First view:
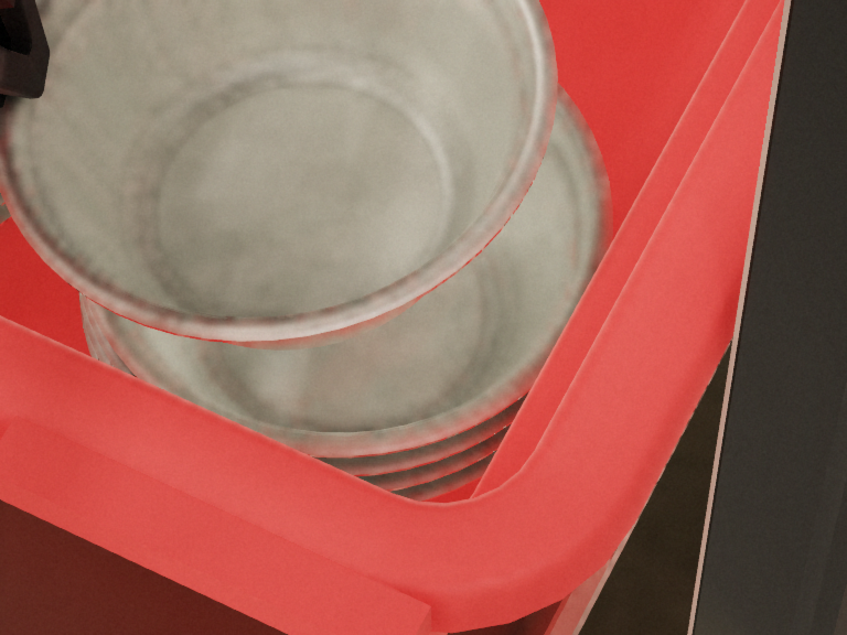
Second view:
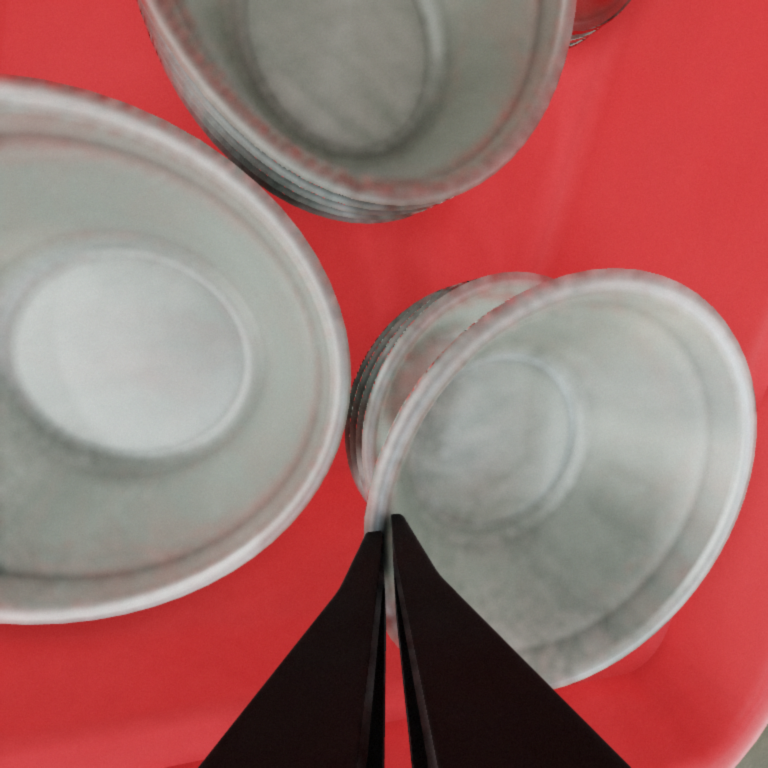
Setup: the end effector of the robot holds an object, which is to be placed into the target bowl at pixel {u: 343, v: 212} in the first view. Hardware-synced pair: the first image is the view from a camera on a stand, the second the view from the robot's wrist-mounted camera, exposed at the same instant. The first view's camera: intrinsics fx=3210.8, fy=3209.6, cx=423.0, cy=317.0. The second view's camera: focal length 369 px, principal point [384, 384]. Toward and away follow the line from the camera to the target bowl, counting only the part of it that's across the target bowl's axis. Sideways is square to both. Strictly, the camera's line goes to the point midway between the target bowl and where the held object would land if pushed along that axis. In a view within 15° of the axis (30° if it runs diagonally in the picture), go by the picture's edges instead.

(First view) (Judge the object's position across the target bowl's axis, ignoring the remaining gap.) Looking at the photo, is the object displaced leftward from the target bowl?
Yes

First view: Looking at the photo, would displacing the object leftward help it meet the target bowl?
No

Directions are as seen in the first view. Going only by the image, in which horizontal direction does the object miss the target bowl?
Leftward

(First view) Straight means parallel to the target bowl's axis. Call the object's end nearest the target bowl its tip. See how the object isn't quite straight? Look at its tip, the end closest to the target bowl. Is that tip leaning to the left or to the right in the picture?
Right

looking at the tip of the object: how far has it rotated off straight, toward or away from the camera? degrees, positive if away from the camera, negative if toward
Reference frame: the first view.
-2°
